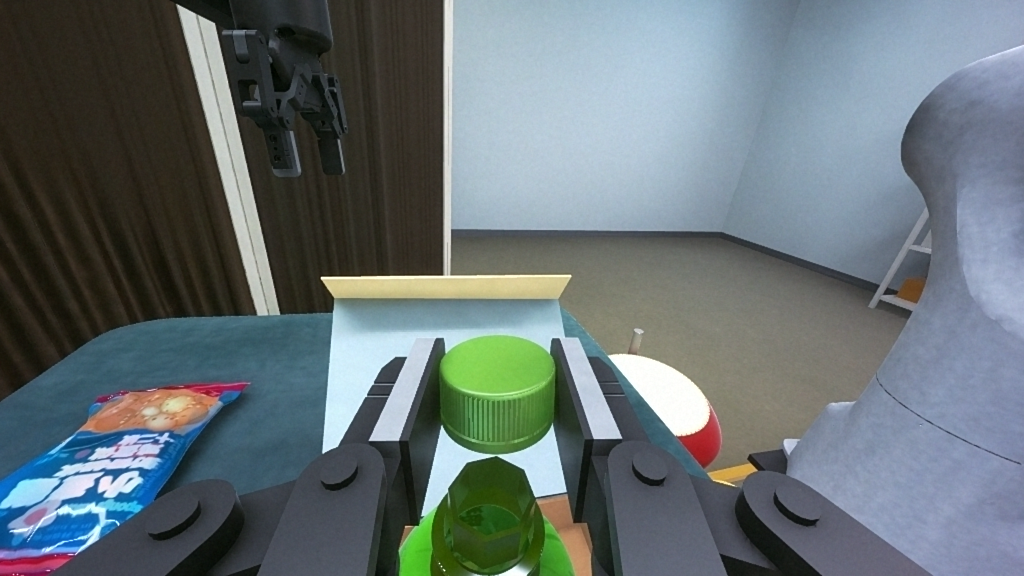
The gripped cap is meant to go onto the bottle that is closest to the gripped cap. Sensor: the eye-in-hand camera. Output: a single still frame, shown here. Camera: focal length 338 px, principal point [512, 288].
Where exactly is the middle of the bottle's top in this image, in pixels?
[491, 493]
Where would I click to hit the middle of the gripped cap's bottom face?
[497, 410]
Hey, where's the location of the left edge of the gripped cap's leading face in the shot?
[442, 409]
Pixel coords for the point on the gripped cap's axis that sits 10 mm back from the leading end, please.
[497, 379]
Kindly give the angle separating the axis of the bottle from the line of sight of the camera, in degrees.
34
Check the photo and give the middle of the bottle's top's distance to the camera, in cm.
11.2 cm
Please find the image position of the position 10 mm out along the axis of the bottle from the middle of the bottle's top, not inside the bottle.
[494, 469]
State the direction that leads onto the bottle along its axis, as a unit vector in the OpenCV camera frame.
[-0.08, 0.91, 0.41]
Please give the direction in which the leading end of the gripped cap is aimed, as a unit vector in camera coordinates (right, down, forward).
[-0.01, 0.94, 0.34]
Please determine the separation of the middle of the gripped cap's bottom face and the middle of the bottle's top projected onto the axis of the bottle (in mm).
24
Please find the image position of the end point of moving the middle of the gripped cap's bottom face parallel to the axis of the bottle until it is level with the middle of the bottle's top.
[492, 471]
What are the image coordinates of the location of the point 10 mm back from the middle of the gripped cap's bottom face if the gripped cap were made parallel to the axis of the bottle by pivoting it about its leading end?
[500, 381]
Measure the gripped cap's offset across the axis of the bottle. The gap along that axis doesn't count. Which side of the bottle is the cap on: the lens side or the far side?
the far side
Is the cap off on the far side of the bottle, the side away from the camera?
Yes
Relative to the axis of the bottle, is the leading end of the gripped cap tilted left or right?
Right
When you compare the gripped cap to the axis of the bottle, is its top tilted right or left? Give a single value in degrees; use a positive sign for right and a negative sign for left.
-4
